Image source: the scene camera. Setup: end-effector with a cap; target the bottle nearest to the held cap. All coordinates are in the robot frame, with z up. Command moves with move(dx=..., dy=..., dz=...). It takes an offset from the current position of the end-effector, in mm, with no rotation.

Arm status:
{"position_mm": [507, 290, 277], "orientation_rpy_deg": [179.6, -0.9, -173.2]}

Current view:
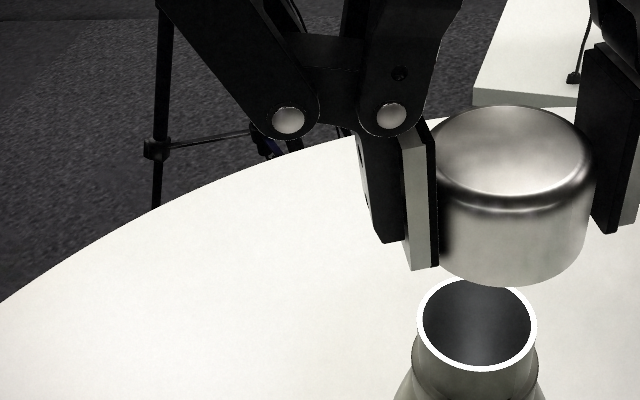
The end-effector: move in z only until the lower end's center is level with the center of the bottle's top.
move(dx=0, dy=0, dz=-29)
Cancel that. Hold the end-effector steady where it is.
move(dx=0, dy=0, dz=0)
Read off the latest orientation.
[179.6, -0.9, -173.2]
